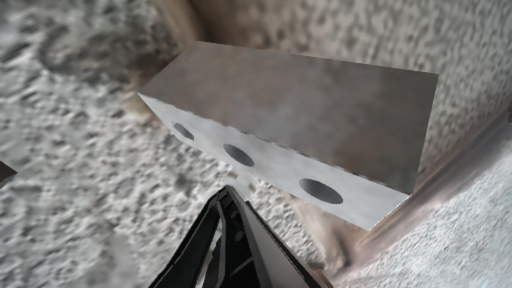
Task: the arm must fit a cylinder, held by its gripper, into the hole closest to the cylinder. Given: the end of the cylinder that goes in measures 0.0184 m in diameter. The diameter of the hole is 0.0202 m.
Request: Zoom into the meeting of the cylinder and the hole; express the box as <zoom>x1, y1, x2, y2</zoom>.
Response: <zoom>210, 100, 320, 210</zoom>
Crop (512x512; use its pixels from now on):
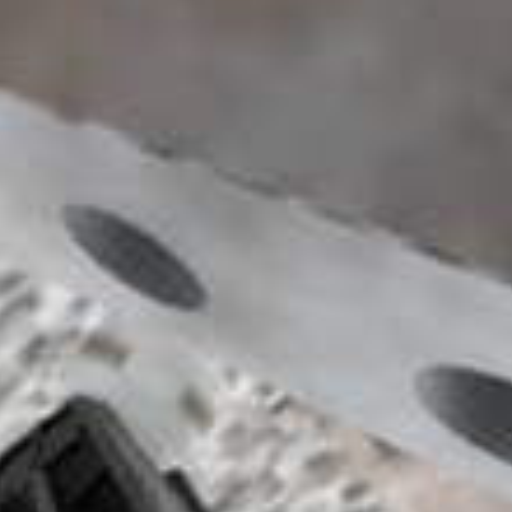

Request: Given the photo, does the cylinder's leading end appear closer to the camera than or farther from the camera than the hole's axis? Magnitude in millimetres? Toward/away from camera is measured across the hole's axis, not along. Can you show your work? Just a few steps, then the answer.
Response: Leading end at (169, 346), hole at (132, 259)
Gap along the axis ≈ 5.6 mm
Pushed straight in, it lands at (194, 307)
Its miss has a component of 5.9 px farther from the camera
Scale that way ≈ 2.61 px/mm
Offset = 5.9 / 2.61 = 2.3 mm
So: Farther, 2.3 mm

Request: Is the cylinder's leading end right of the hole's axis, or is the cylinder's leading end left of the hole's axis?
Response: Right

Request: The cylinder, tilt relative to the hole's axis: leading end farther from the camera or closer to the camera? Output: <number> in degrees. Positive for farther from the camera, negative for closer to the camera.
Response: -1
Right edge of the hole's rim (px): (204, 307)
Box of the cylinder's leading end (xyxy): [108, 303, 232, 386]
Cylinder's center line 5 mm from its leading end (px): (147, 382)
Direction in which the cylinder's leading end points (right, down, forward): [0.50, -0.77, 0.39]
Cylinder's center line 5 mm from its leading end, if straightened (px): (146, 381)
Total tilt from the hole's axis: 1°
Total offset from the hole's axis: 9.6 mm
